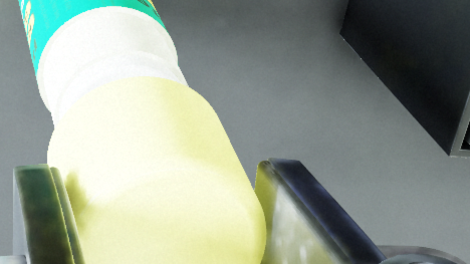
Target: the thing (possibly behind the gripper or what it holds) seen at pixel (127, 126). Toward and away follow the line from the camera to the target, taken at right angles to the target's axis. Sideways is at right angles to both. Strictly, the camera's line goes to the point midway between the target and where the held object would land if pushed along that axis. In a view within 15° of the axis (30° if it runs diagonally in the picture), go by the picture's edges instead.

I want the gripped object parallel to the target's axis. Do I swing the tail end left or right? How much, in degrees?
Right, 1 degree

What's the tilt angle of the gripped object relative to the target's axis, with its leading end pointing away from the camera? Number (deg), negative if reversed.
-1

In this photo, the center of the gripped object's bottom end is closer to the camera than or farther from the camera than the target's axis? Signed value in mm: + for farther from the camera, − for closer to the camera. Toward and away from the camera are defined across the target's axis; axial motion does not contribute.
-4.5

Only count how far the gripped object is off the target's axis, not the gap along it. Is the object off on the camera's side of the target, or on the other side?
the camera's side
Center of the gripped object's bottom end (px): [135, 156]
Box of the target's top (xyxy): [62, 66, 193, 183]
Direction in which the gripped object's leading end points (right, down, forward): [-0.03, -0.50, 0.87]
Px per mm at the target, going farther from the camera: 4.6
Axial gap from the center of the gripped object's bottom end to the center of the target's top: 19.3 mm
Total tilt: 1 degree
